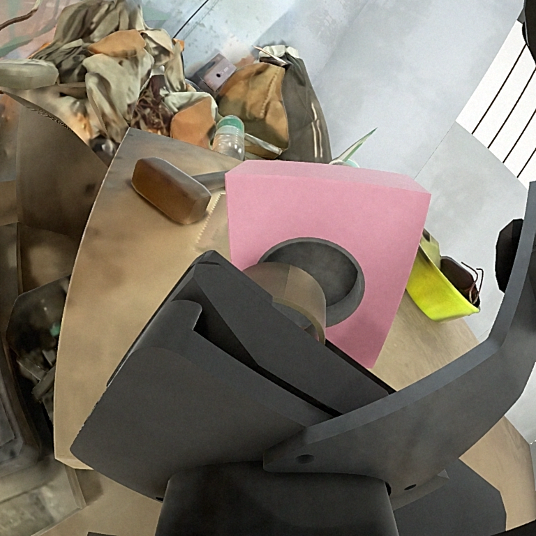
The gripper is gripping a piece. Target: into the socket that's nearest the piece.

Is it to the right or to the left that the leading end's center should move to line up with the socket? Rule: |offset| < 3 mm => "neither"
Right
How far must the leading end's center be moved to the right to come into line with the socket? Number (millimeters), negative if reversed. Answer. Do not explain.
16.0
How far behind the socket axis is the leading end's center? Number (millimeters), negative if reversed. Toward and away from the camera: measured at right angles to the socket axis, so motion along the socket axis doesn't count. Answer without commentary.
12.1
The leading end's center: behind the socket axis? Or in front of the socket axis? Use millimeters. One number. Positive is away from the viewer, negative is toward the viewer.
12.1
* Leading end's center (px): (276, 303)
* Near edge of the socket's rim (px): (317, 242)
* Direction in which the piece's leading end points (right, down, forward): [0.17, -0.53, 0.83]
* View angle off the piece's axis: 41°
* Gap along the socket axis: 2.7 mm
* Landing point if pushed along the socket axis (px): (277, 300)
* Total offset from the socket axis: 20.1 mm
